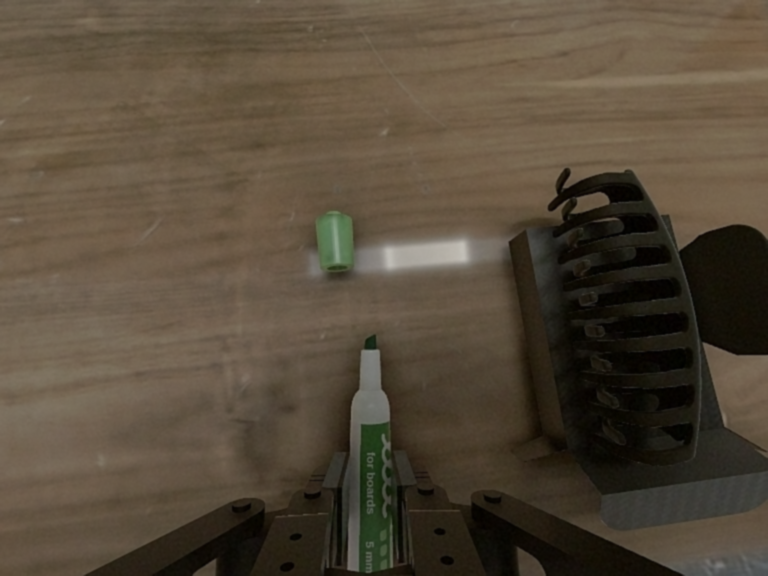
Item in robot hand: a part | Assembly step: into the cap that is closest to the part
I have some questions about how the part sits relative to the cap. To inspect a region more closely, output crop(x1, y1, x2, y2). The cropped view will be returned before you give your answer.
crop(220, 210, 460, 450)
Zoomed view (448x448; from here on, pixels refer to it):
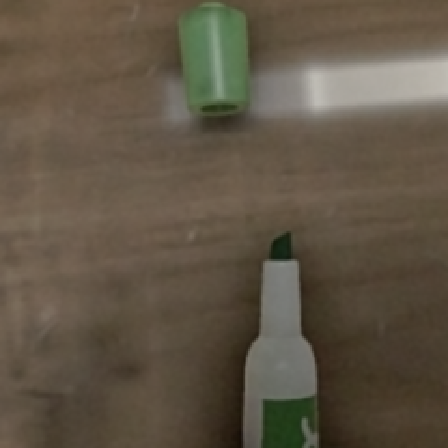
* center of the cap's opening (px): (219, 108)
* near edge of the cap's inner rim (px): (218, 103)
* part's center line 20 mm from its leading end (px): (284, 321)
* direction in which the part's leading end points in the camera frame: [-0.01, -0.99, 0.16]
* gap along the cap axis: 31.7 mm
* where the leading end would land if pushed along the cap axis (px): (272, 99)
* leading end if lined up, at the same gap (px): (229, 237)
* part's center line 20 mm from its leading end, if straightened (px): (292, 320)

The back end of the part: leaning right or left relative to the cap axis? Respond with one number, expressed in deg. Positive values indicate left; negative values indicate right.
5

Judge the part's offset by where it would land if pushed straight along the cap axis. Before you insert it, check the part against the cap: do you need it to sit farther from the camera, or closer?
Farther

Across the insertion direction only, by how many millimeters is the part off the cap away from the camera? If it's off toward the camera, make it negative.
-5.4 mm

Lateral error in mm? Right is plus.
13.0 mm

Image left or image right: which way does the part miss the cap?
Image right
